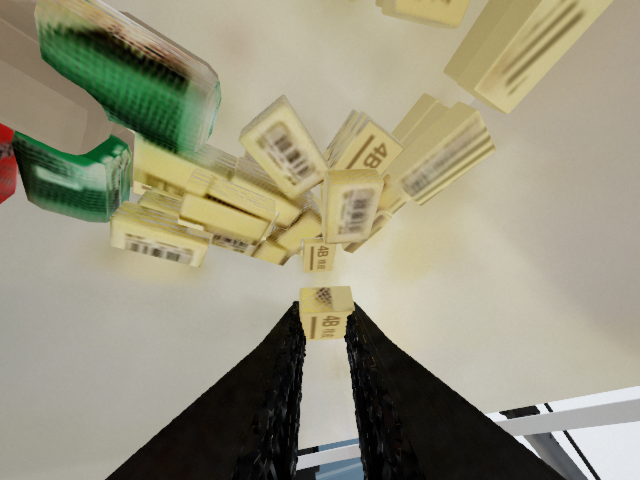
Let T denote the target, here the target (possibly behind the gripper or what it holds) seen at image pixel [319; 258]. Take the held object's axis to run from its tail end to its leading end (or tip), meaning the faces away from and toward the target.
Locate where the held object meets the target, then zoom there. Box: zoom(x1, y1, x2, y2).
zoom(270, 210, 410, 350)
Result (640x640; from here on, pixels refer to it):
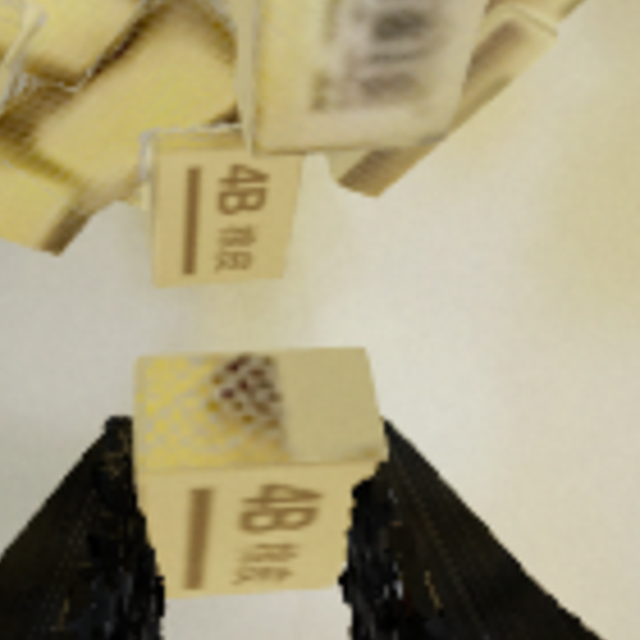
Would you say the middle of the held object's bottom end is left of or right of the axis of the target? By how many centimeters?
Left, 0.21 cm
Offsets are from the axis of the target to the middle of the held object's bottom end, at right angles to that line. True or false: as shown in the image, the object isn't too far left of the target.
False
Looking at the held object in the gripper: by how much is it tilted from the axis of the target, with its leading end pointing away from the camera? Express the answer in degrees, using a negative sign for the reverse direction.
0
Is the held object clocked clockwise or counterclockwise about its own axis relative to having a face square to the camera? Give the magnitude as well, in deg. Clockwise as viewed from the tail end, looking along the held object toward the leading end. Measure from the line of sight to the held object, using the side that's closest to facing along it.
Clockwise, 6°
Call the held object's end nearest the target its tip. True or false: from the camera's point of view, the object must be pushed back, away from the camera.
True
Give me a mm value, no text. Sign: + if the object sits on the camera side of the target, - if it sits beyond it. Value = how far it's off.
4.1
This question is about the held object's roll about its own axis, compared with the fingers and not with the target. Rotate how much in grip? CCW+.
+5°
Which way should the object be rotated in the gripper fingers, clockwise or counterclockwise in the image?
Counterclockwise
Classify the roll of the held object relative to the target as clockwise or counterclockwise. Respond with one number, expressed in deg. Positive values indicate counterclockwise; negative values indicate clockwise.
0
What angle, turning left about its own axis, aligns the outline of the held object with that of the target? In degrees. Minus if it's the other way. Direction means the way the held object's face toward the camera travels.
0
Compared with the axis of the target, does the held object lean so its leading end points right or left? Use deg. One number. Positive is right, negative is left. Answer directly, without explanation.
3
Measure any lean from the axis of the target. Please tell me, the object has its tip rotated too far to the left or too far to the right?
Too far to the right.
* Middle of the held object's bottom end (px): (240, 428)
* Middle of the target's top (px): (225, 222)
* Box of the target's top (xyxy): [151, 141, 310, 292]
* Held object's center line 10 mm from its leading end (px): (249, 528)
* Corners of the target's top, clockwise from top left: (152, 150), (310, 141), (286, 281), (151, 292)
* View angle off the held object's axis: 64°
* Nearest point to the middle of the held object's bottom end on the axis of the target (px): (263, 443)
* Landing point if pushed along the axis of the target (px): (205, 204)
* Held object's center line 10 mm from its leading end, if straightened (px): (255, 527)
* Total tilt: 3°
